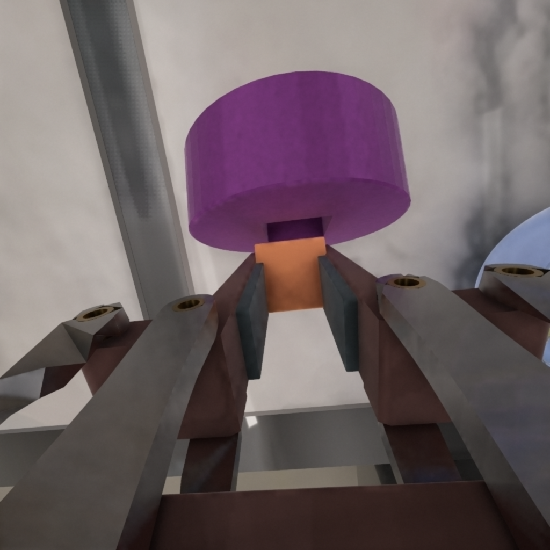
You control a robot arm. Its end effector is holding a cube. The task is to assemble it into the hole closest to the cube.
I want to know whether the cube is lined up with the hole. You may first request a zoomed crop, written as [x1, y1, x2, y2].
[170, 130, 370, 330]
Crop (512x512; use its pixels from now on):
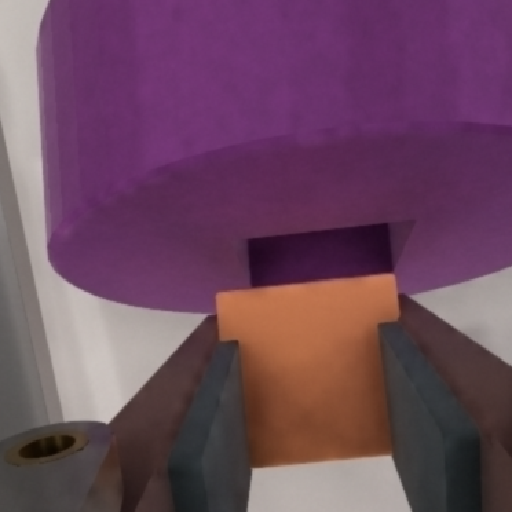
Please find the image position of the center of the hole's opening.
(322, 258)
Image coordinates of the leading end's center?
(304, 302)
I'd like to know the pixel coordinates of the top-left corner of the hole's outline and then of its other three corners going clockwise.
(230, 241), (417, 219), (393, 271), (251, 287)
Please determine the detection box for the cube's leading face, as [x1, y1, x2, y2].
[214, 272, 395, 325]
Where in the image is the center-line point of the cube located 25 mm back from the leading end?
(319, 444)
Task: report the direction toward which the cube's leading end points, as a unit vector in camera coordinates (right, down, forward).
[-0.10, -0.99, 0.10]
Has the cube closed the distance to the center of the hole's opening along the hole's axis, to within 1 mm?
No
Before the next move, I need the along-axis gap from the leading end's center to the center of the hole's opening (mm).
8.8 mm
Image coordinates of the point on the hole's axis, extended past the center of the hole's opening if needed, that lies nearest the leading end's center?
(327, 305)
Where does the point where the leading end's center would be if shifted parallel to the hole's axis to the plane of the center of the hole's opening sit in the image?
(299, 254)
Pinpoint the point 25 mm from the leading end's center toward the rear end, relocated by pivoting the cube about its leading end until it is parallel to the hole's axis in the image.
(318, 444)
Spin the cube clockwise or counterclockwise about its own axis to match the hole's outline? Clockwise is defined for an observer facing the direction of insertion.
Counterclockwise
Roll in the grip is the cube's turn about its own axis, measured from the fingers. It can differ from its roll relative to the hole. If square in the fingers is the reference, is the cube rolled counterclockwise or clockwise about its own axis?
Clockwise
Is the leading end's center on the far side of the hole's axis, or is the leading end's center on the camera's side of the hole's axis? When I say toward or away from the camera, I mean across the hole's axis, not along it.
Camera's side
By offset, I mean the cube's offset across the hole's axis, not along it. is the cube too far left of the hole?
yes
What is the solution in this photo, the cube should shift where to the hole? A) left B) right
B
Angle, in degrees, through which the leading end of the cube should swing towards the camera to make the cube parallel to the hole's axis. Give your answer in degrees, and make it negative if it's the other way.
-0.2
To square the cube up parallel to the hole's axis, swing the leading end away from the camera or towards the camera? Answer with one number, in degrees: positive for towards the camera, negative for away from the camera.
-0.2
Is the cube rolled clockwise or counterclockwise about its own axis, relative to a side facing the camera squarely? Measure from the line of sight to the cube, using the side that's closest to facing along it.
Clockwise
